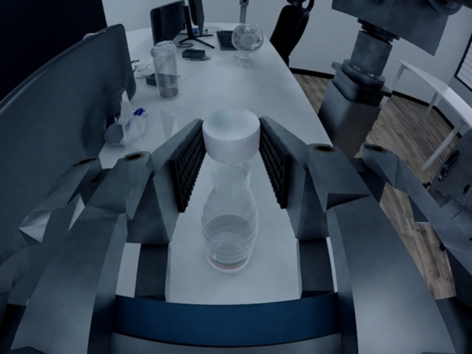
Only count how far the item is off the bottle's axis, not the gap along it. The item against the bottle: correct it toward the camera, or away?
toward the camera
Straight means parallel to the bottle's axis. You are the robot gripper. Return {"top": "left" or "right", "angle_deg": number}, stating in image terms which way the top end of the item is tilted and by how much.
{"top": "left", "angle_deg": 5}
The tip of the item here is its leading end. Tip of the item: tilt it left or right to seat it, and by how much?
Left by 5°
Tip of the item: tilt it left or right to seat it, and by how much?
Left by 5°
